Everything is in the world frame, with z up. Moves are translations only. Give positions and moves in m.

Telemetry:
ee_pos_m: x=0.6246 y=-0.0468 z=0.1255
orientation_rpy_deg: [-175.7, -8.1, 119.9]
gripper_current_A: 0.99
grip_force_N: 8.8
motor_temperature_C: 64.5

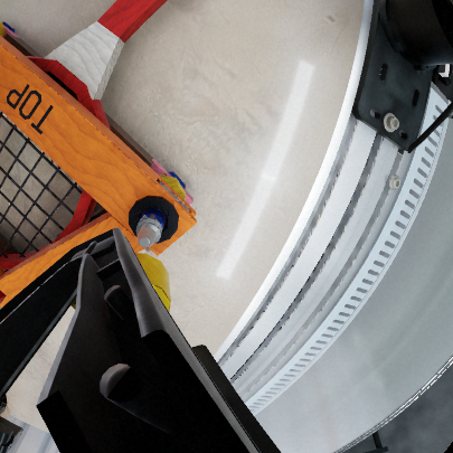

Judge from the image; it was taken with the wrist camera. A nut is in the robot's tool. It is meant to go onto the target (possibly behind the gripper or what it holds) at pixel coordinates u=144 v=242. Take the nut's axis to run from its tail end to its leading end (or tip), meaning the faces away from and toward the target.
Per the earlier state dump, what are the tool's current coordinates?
x=0.6246 y=-0.0468 z=0.1255
